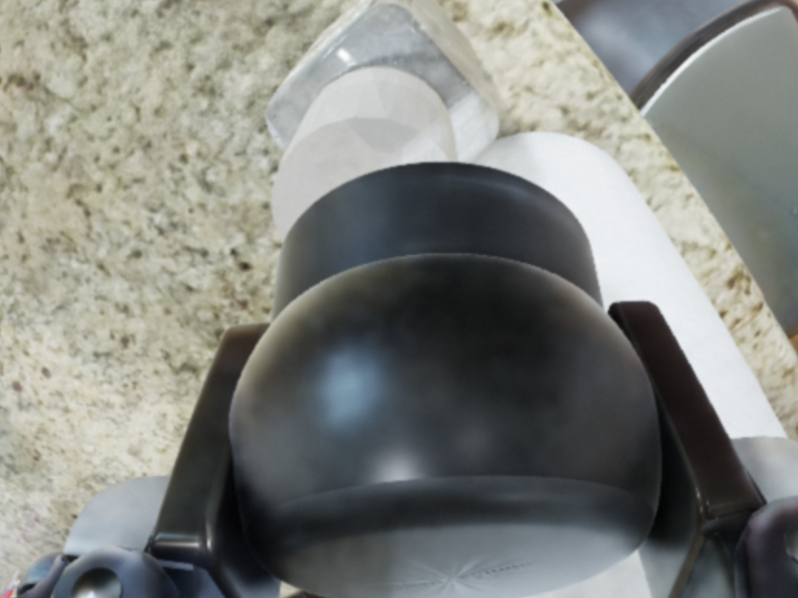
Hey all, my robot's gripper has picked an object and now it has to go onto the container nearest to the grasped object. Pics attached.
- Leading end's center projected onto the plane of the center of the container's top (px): (430, 175)
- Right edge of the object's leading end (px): (587, 291)

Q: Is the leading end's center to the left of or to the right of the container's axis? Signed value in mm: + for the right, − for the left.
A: 13

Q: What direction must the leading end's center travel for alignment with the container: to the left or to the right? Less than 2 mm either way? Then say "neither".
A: Left
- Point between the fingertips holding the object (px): (439, 354)
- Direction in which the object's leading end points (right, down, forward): [-0.09, -0.76, 0.64]
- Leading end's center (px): (435, 287)

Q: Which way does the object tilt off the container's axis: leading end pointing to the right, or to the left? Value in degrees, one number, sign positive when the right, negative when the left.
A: -1

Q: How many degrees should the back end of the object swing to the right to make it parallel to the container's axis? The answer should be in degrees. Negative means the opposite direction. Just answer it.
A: -1

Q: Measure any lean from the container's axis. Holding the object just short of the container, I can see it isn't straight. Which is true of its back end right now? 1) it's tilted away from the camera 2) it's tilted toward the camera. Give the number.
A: 1

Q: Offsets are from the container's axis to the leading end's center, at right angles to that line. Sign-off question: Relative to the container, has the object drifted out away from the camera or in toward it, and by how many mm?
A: In toward the camera, 9 mm
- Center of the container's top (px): (366, 209)
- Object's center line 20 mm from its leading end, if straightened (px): (441, 378)
